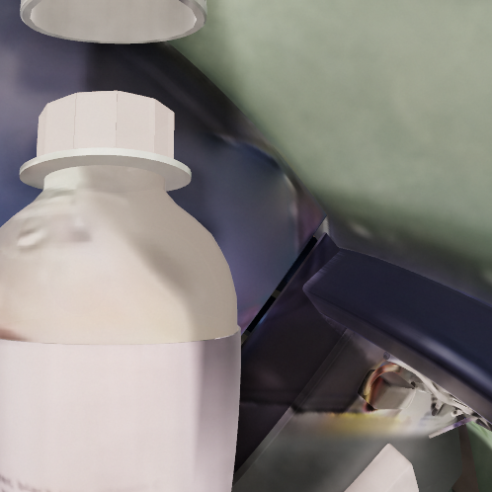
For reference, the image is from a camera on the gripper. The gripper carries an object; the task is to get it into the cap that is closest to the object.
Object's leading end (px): (107, 118)
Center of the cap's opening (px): (113, 18)
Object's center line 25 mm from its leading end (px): (104, 213)
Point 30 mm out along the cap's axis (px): (107, 143)
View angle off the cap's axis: 67°
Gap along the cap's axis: 22.5 mm
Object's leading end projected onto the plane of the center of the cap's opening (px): (111, 37)
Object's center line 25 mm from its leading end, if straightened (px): (104, 214)
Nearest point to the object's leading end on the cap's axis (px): (109, 110)
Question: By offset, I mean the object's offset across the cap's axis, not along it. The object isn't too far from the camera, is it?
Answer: Yes, it is.
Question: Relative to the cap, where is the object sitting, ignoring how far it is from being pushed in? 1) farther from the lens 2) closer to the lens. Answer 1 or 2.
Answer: 1
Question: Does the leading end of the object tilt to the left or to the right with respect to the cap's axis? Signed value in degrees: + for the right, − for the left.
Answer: 0
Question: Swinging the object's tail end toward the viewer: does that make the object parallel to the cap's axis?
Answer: No
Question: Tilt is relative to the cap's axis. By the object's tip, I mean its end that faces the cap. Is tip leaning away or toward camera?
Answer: away
